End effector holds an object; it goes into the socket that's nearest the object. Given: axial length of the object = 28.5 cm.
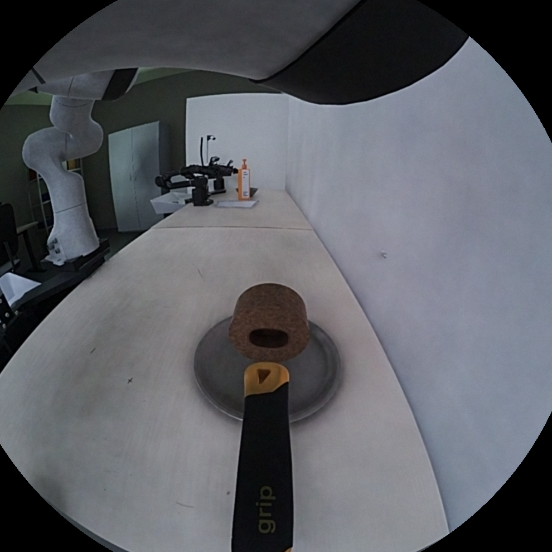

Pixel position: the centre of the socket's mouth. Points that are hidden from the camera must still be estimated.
x=268, y=338
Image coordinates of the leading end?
x=266, y=368
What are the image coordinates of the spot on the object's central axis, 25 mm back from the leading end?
x=265, y=391
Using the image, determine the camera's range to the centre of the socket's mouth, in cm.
22.6 cm
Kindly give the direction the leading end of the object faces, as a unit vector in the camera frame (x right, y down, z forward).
[0.03, -0.40, 0.92]
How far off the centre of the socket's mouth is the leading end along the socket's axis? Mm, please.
44 mm
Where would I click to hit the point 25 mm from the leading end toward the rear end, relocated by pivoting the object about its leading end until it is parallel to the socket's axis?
x=265, y=393
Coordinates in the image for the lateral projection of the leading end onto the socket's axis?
x=266, y=373
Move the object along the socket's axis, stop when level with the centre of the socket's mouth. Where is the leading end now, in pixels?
x=269, y=333
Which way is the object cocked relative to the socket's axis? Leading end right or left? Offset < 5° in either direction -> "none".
none
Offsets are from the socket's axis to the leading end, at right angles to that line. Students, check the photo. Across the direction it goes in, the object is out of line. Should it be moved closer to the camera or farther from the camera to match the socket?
Farther
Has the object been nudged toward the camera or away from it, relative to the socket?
Toward it
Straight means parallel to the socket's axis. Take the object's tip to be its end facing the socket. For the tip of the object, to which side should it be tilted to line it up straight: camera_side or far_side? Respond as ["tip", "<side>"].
["tip", "camera_side"]
